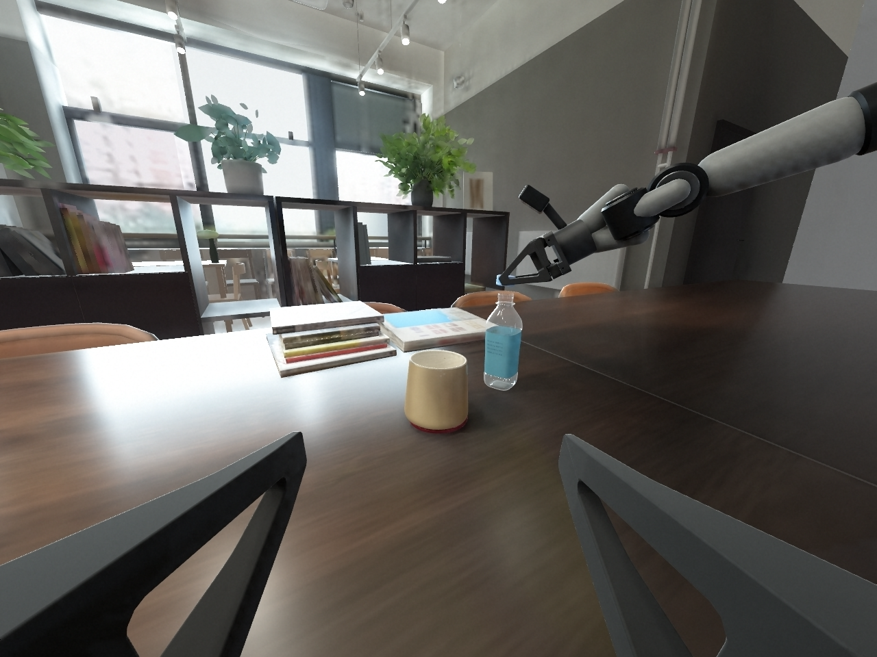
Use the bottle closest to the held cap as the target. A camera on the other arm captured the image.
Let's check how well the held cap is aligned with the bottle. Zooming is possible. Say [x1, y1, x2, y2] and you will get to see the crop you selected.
[450, 230, 550, 330]
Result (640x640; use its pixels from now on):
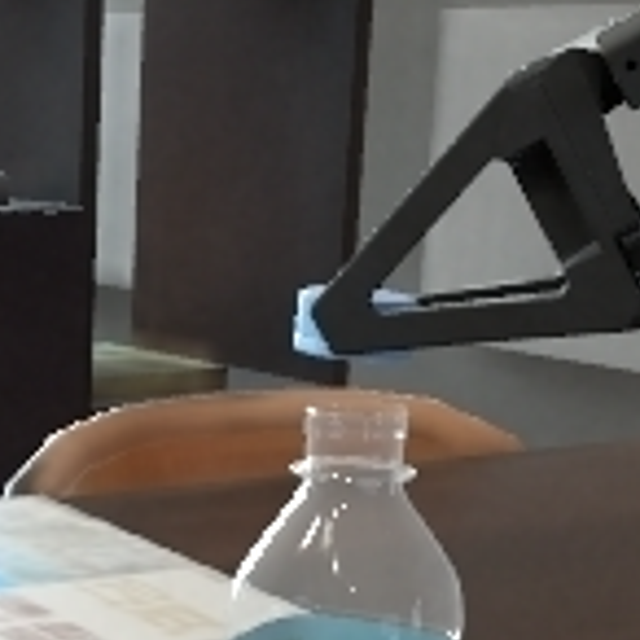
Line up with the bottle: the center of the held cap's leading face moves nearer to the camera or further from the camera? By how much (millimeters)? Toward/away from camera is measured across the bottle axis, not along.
Unclear from this view: somewhere between 16 mm nearer and 15 mm further. I'd look again from closer, or from another side.
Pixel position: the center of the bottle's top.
[357, 408]
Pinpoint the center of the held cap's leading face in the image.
[352, 353]
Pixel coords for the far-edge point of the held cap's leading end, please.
[353, 345]
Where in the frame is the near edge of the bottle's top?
[356, 417]
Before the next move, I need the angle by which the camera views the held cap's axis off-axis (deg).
82°
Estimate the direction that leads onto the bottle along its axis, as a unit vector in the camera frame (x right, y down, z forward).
[-0.01, 0.96, 0.27]
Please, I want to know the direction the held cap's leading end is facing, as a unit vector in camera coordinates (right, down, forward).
[-0.07, 0.96, 0.28]
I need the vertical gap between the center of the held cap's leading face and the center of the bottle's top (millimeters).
14 mm
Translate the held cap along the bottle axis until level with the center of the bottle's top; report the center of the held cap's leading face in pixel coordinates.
[349, 405]
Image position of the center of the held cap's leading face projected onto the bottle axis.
[360, 356]
